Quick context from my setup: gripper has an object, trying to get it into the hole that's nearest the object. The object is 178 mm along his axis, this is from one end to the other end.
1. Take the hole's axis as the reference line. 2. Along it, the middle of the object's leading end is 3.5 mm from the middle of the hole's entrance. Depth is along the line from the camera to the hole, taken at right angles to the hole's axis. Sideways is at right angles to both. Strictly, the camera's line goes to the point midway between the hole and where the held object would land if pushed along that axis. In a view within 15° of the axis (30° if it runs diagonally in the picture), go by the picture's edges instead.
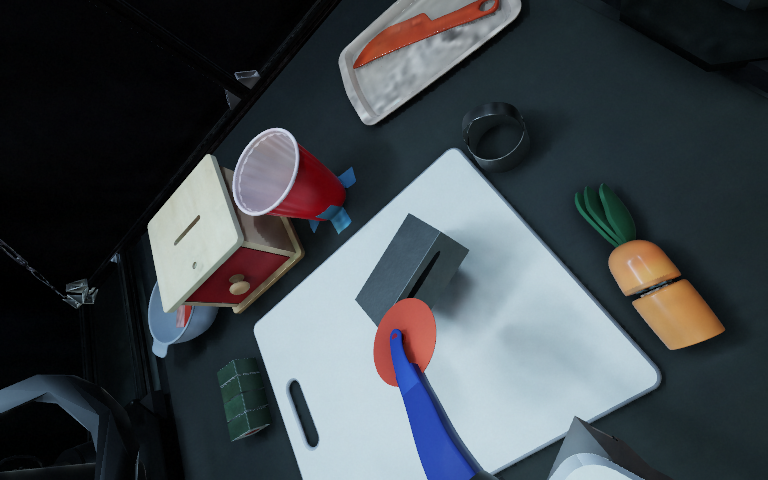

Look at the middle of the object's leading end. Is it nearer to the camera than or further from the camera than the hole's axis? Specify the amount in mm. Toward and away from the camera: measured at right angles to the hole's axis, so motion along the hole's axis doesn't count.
8.5 mm nearer
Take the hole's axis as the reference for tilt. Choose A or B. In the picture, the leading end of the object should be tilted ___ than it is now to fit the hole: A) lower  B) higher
A
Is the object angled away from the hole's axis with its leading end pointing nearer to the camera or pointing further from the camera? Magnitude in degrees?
2° further
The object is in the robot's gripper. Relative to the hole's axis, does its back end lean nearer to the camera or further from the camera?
Nearer
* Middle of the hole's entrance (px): (418, 283)
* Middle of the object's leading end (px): (387, 311)
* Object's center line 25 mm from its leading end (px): (399, 334)
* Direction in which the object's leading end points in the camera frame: [-0.34, -0.49, 0.80]
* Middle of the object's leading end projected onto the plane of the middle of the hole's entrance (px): (385, 308)
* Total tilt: 11°
